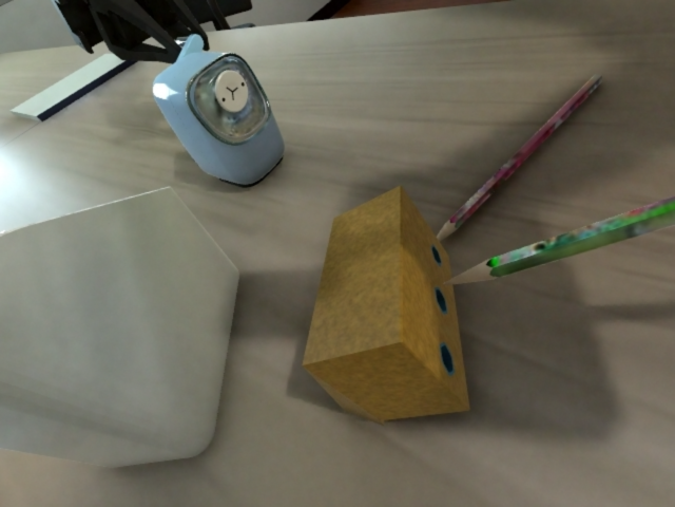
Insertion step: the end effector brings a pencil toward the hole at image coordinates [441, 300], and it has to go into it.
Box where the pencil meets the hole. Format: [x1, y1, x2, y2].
[380, 180, 530, 330]
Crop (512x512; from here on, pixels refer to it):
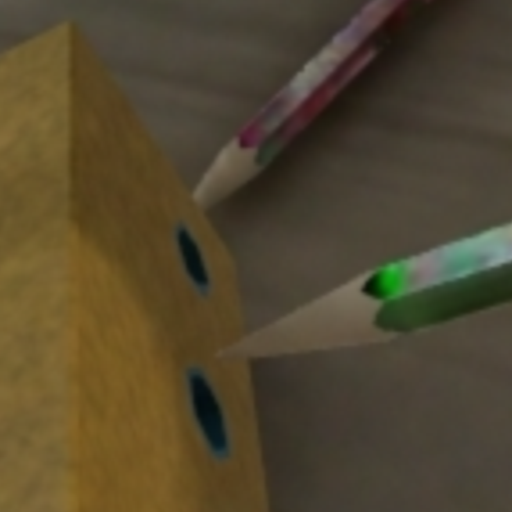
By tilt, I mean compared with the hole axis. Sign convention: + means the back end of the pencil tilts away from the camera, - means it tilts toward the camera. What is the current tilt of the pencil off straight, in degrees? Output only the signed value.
-10
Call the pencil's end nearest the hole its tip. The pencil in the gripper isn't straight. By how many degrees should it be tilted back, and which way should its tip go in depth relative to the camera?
10°, tip toward the camera
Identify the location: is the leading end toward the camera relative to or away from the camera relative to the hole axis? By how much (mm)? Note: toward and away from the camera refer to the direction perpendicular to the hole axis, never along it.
toward, 7.5 mm
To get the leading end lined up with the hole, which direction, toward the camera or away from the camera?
away
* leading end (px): [218, 357]
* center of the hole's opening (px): [208, 412]
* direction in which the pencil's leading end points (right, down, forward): [-0.70, 0.34, 0.63]
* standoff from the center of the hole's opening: 5.3 mm
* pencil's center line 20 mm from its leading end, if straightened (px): [405, 299]
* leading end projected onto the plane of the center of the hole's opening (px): [173, 371]
